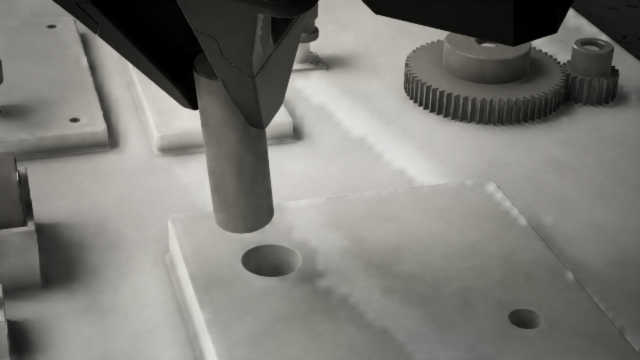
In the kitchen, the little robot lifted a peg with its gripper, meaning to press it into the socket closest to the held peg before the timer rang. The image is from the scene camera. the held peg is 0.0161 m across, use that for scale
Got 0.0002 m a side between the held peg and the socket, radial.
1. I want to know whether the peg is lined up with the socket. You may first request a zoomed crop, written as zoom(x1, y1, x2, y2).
zoom(100, 30, 430, 360)
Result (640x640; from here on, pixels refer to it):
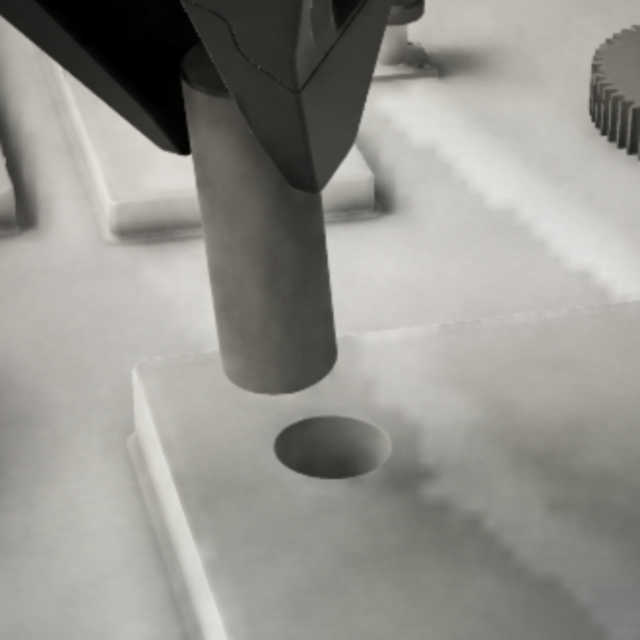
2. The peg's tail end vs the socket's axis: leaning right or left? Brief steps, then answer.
Leading end at [279, 359]
30 mm back along its center line: [258, 183]
If it were straight, that would be at [279, 165]
The difference has a component of 20.3 px left
At about 7.61 px/mm, that's 20.3 / 7.61 = 2.7 mm
Its tail end leans asin(2.7 / 30) = 5° that way, so its leading end points right
=> left
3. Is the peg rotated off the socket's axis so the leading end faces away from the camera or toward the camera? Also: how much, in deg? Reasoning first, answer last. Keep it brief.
If it were straight, the peg would be seen about 59° from end-on
It's seen about 51° from end-on
Its tail end leans 59 - 51 = 8° toward the camera, so its leading end points away from the camera
=> away, 8°
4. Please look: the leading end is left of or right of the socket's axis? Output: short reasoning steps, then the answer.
Leading end at [279, 359], socket at [332, 446]
Gap along the axis ≈ 19.2 mm
Pushed straight in, it lands at [280, 475]
Its miss has a component of 52.4 px left
Scale that way ≈ 6.94 px/mm
Offset = 52.4 / 6.94 = 7.6 mm
=> left
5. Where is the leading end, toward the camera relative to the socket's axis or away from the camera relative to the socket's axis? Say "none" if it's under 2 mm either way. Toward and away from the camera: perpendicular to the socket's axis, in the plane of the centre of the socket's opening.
toward
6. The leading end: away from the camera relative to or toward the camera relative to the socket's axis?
toward
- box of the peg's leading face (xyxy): [221, 323, 337, 397]
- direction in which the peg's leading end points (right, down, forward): [0.06, 0.79, 0.62]
